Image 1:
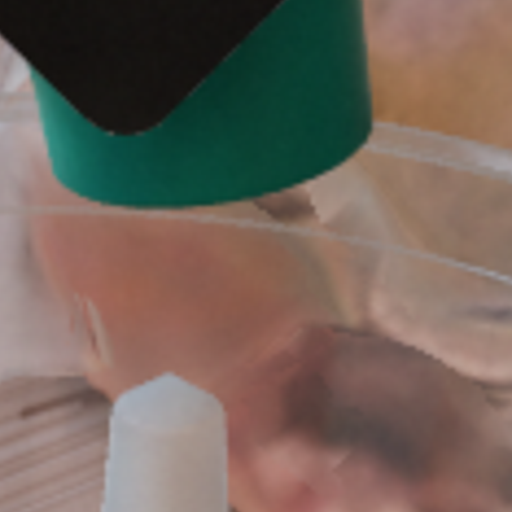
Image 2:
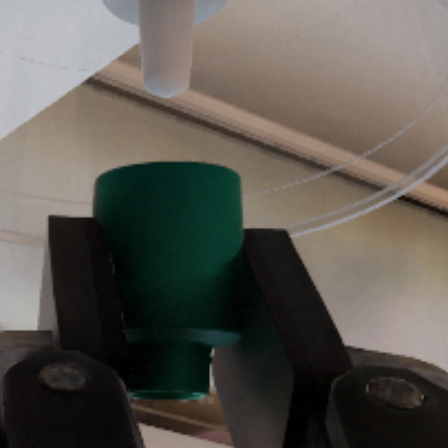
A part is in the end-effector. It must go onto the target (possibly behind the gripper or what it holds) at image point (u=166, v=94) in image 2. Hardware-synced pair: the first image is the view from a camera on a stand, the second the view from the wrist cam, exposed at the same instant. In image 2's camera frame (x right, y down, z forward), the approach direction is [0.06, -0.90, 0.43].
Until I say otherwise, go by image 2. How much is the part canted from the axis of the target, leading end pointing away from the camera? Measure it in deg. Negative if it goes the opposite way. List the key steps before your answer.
If it were straight, the part would be seen about 63° from end-on
It's seen about 74° from end-on
Its back end leans 74 - 63 = 11° farther from the camera, so its leading end points closer to the camera
So: -11
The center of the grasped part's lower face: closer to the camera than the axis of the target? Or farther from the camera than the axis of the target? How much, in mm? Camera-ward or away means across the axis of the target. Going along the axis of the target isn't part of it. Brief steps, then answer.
Image 2: leading end at (166, 177), target at (166, 94)
Image 1: leading end at (213, 151), target at (169, 383)
Let g be the gap along the axis, d the offset away from image 2's camera, and s the offset to the right in image 2
s ≈ 0.1 mm
In image 2 it looks 10.3 mm out along the axis: 0.86 g + 0.5 d = 10.3
In image 1 it looks 1.9 mm across the axis (right is positive): -1.0 d = 1.9
Solving: g = 13.1 mm, d = -1.9 mm
So: Closer, 1.9 mm
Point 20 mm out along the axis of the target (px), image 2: (166, 234)
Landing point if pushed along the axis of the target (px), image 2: (166, 86)
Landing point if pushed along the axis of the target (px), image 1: (204, 384)
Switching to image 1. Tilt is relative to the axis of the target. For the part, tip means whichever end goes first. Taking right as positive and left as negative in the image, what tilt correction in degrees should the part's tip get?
-11°
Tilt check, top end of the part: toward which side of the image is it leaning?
Left
